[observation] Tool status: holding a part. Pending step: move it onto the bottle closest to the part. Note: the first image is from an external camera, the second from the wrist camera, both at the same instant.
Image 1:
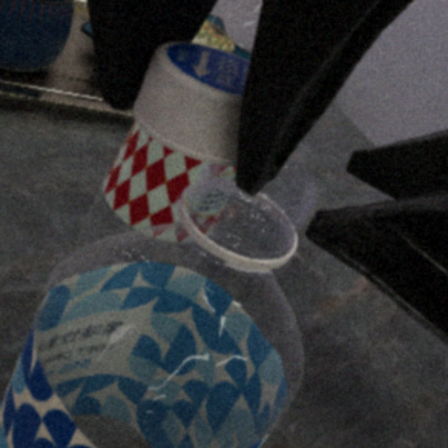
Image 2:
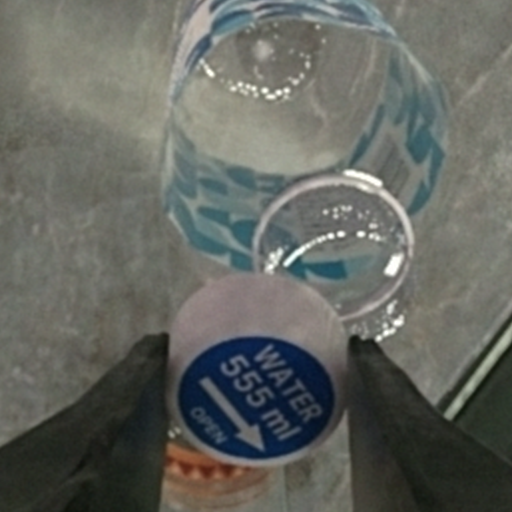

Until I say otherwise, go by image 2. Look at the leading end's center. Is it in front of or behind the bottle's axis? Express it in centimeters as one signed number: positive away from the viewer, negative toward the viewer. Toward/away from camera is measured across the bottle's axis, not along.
0.6
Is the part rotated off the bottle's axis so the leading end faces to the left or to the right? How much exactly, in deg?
Right, 5 degrees
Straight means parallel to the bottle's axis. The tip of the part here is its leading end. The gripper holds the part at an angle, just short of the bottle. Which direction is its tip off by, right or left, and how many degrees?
Right, 5 degrees
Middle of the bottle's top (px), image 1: [269, 167]
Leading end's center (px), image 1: [201, 128]
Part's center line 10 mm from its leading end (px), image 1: [216, 89]
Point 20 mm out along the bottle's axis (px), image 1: [308, 94]
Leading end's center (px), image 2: [257, 348]
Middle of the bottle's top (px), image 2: [345, 291]
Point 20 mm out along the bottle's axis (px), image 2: [366, 359]
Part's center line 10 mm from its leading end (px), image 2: [256, 383]
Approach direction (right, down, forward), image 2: [-0.08, -0.54, 0.84]
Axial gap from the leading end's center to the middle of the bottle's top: 0.2 cm
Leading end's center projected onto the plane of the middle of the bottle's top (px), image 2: [257, 340]
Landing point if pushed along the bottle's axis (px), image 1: [197, 137]
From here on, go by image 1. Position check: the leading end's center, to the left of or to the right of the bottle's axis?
Left
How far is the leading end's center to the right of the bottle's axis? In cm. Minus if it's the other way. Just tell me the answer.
-1.8
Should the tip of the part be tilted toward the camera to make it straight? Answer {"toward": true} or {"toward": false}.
{"toward": false}
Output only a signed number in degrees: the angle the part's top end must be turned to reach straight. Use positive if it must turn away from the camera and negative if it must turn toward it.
-2
